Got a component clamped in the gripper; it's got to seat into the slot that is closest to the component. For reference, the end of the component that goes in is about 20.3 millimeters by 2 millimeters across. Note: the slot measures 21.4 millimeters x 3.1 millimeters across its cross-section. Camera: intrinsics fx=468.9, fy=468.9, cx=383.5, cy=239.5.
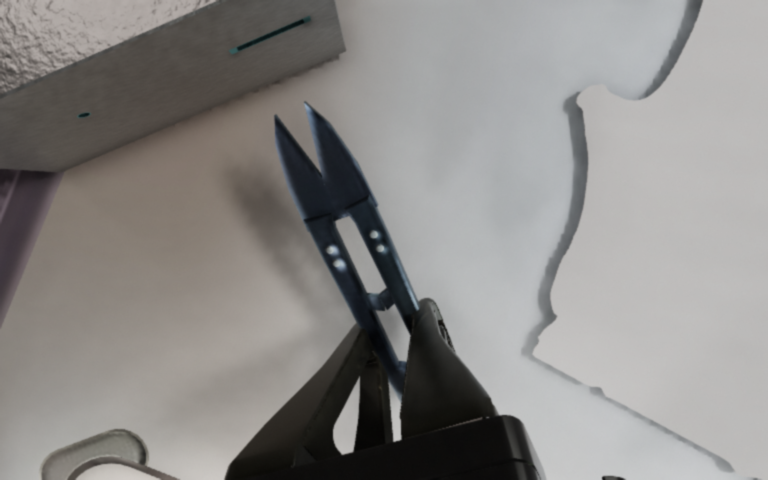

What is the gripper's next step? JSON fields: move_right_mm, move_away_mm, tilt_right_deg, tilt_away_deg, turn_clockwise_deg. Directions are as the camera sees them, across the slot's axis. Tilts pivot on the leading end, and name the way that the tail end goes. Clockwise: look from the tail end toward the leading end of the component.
{"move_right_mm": 3.0, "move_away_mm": 5.1, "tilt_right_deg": -3, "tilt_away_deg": -14, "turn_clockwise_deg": 13}
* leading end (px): [289, 107]
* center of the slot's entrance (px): [270, 35]
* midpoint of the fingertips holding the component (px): [399, 319]
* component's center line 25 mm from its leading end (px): [327, 185]
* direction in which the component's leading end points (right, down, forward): [-0.39, -0.86, -0.34]
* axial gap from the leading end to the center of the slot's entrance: 22.6 mm
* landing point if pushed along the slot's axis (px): [257, 32]
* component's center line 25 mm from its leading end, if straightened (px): [323, 188]
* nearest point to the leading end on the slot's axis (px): [300, 107]
